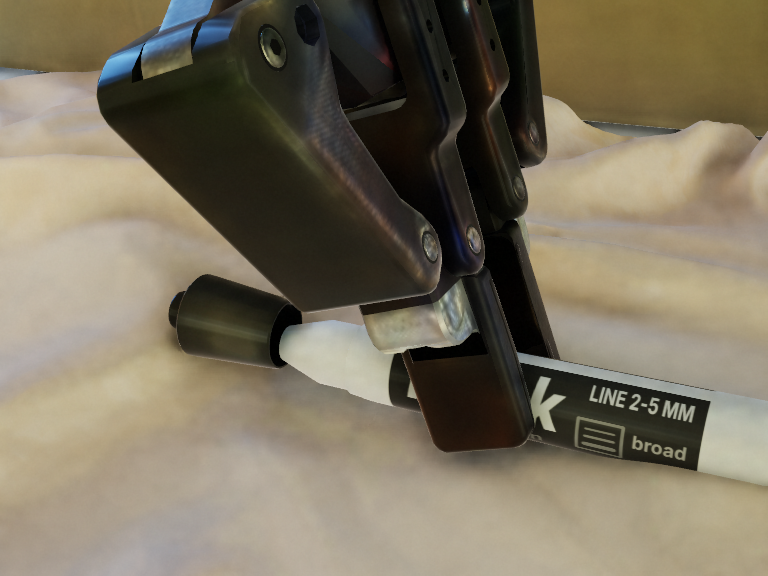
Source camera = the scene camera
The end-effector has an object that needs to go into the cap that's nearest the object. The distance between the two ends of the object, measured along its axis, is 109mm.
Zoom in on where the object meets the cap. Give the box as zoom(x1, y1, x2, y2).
zoom(250, 220, 440, 410)
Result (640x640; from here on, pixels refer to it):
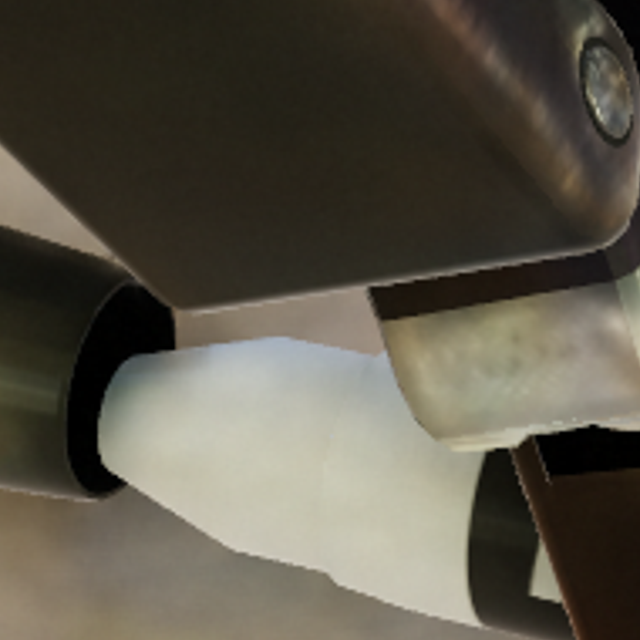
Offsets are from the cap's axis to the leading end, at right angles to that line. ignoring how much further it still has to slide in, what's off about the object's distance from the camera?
it's too far
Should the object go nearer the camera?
Yes
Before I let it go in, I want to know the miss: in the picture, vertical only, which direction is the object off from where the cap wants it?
Down
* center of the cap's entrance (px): (120, 387)
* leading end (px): (127, 414)
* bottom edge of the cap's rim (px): (94, 494)
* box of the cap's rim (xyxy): [65, 280, 173, 494]
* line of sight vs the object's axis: 64 degrees
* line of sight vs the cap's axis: 64 degrees
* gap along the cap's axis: 0.5 mm
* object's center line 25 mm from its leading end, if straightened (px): (467, 495)
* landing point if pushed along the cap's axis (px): (120, 412)
